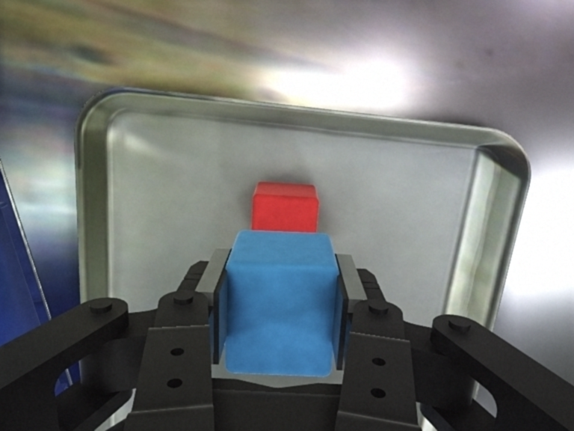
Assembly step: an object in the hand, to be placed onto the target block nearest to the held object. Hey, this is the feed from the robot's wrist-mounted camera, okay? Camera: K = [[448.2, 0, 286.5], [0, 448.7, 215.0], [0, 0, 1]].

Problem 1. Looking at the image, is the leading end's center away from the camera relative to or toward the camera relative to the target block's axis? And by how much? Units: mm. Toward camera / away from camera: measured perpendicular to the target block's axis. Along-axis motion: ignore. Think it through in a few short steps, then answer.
Leading end at (282, 277), target block at (283, 232)
Gap along the axis ≈ 75.4 mm
Pushed straight on, it lands at (284, 219)
Its miss has a component of 12.7 px toward the camera
Scale that way ≈ 1.75 px/mm
Offset = 12.7 / 1.75 = 7.3 mm
So: toward, 7.3 mm
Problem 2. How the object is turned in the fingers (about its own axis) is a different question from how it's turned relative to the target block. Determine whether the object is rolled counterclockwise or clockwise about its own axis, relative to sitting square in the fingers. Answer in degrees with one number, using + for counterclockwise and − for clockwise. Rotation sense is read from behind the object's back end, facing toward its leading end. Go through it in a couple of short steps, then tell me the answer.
Across its leading end, its midline runs from (238, 275) to (326, 279)
Square in the fingers, that would run from (238, 275) to (326, 279)
So it's rolled about 0°
So: 0
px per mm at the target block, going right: 1.8
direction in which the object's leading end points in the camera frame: [0.01, -0.28, 0.96]
